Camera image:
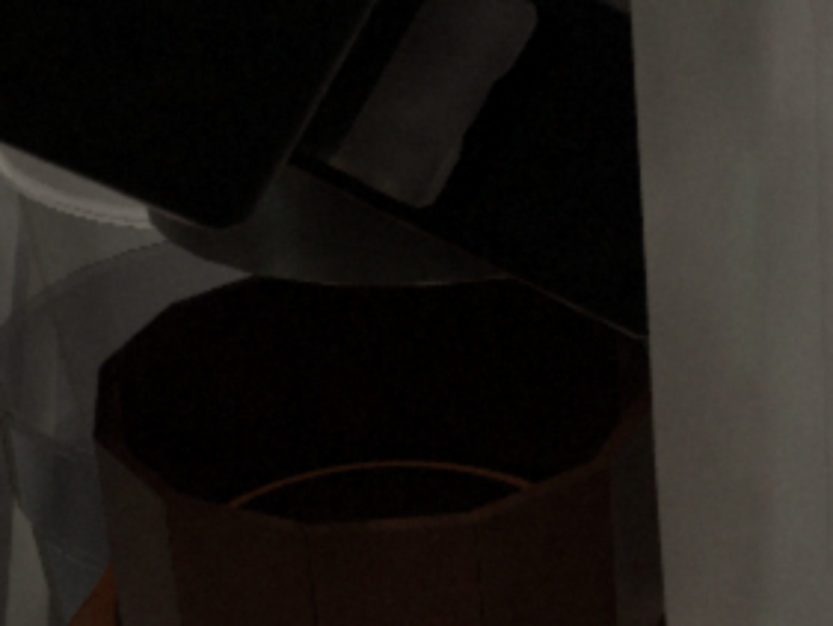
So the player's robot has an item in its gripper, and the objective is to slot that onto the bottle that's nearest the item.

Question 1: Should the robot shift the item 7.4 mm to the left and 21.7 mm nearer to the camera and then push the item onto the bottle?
No. Swing the item's tail end 3.6° nearer to the camera, pivoting on its leading end. Then make that move, and push it straight on.
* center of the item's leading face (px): [435, 171]
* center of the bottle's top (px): [366, 375]
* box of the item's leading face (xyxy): [148, 80, 744, 288]
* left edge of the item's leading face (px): [144, 198]
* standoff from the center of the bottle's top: 8.9 mm
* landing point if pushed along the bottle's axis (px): [441, 258]
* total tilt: 3.9°
